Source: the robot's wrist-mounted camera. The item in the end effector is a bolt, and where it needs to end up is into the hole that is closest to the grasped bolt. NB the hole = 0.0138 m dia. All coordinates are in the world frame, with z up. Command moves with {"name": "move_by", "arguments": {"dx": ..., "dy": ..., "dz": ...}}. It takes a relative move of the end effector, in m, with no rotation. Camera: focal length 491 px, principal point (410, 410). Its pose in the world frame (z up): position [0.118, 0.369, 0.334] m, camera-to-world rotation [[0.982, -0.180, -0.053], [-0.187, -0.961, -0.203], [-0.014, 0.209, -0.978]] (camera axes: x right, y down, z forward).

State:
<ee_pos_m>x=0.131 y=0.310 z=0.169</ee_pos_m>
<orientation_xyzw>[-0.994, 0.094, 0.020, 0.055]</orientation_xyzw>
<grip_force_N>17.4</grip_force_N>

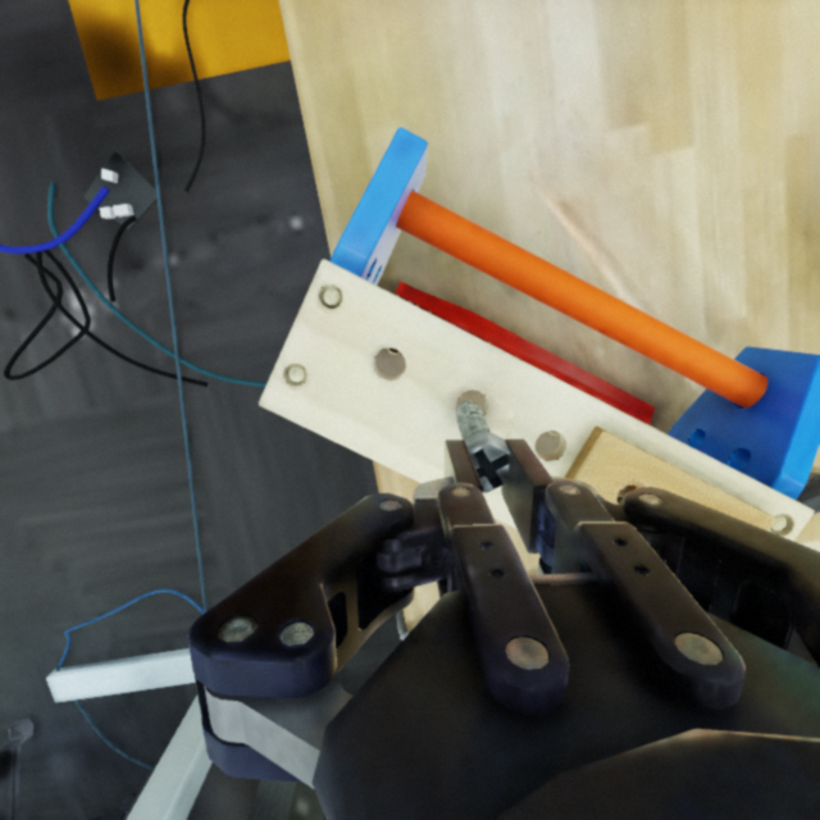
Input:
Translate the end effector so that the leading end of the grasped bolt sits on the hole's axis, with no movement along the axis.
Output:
{"name": "move_by", "arguments": {"dx": 0.003, "dy": -0.001, "dz": 0.000}}
